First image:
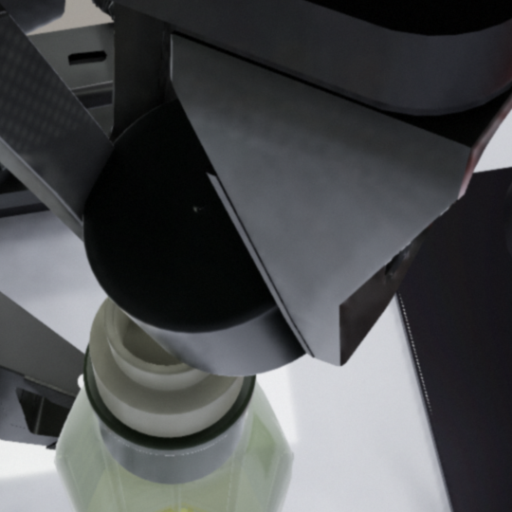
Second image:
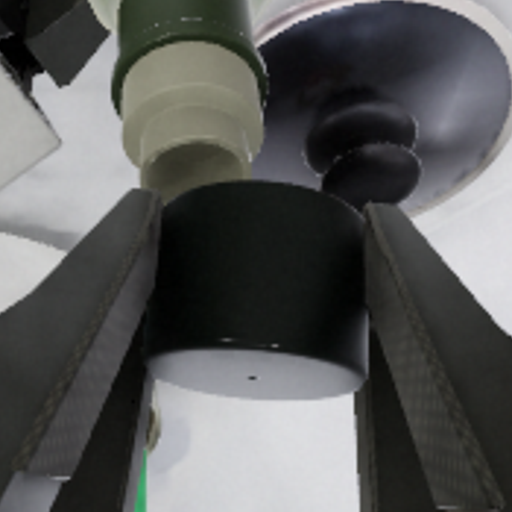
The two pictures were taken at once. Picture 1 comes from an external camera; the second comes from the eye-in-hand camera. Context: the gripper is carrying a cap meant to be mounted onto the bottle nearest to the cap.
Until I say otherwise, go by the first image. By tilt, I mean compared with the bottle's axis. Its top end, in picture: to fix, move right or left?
right
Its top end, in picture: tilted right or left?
left
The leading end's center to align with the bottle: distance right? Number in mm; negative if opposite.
-10.3
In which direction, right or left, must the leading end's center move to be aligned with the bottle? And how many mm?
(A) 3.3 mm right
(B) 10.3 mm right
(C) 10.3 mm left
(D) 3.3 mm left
C
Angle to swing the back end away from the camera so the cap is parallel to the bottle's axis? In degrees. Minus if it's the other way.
8
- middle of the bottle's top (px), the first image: (167, 315)
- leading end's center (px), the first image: (243, 268)
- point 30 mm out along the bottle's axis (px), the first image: (165, 212)
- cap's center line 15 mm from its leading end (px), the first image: (216, 227)
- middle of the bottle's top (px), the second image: (196, 178)
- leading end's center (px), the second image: (262, 227)
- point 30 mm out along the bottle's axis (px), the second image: (211, 338)
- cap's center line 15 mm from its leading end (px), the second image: (256, 327)
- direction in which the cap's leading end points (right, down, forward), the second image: [0.08, -0.89, 0.46]
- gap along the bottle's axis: 15.4 mm
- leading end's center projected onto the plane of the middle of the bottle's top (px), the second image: (250, 152)
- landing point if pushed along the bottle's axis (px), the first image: (237, 316)
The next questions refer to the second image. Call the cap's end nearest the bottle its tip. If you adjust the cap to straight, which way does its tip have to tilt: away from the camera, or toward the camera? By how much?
Away from the camera, 14 degrees
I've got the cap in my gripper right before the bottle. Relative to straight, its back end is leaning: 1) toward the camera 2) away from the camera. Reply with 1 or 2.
2
